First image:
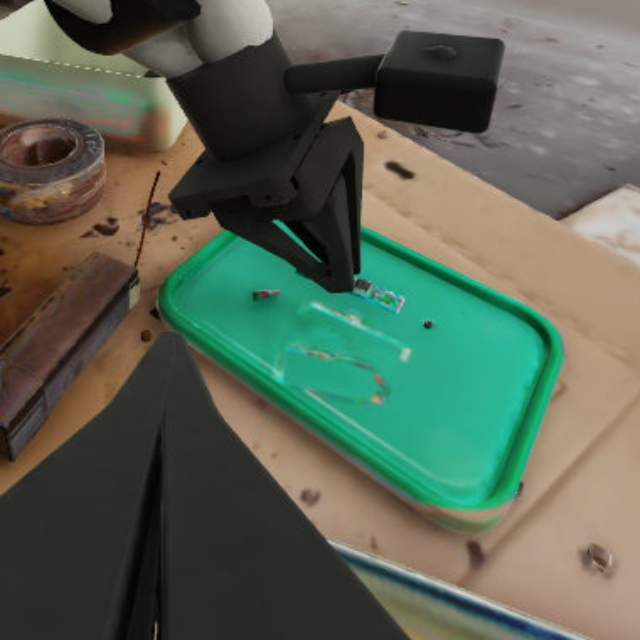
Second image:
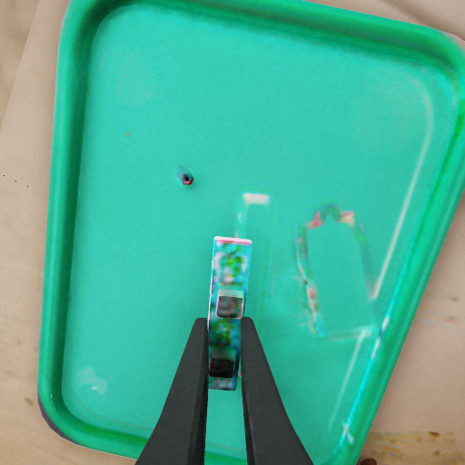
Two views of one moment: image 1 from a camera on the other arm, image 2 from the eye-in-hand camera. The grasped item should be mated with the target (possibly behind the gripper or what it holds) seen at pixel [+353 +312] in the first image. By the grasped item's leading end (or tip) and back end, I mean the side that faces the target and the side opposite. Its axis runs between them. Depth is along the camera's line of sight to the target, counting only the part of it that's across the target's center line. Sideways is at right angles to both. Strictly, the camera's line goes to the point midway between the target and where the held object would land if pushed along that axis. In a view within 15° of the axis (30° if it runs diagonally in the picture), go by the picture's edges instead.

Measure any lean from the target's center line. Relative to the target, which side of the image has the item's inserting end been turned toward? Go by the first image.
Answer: Right
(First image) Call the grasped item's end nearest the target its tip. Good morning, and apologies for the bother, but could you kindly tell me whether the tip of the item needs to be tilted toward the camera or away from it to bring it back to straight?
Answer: Toward
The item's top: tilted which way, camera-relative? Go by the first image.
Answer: Toward the camera.
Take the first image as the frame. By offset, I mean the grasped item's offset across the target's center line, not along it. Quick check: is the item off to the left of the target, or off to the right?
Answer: It's off to the left.
